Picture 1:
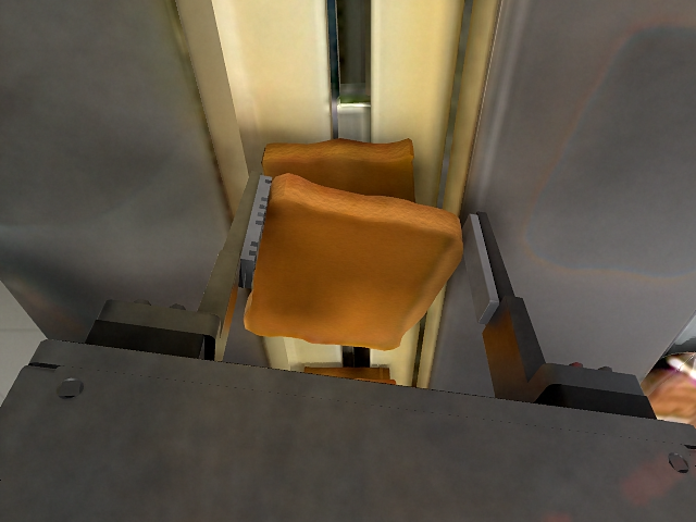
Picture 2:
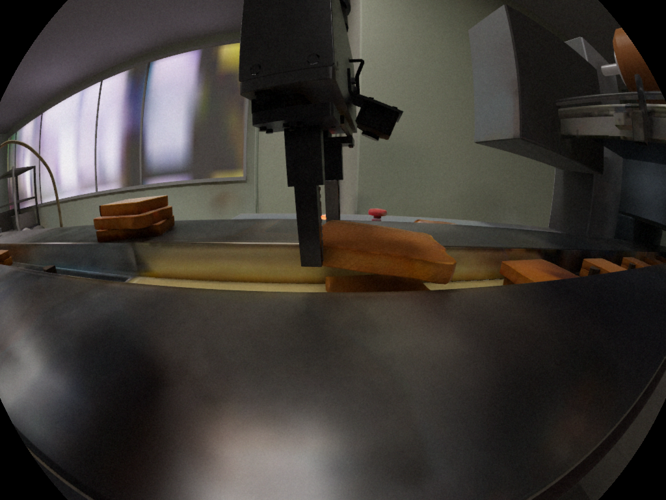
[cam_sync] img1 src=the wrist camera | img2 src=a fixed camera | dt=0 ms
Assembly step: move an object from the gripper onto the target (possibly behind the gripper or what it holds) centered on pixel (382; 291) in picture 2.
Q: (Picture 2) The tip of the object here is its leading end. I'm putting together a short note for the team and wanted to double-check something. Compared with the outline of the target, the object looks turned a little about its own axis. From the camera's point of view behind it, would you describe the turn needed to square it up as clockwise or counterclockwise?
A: Counterclockwise
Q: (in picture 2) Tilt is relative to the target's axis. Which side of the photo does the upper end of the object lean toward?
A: The right.
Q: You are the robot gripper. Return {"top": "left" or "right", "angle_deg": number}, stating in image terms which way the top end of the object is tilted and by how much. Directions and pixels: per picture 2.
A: {"top": "right", "angle_deg": 3.6}
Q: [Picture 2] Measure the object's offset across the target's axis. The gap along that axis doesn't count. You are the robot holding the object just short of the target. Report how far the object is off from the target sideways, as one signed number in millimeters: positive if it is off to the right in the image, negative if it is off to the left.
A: -4.8 mm
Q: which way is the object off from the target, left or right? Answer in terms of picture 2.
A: left
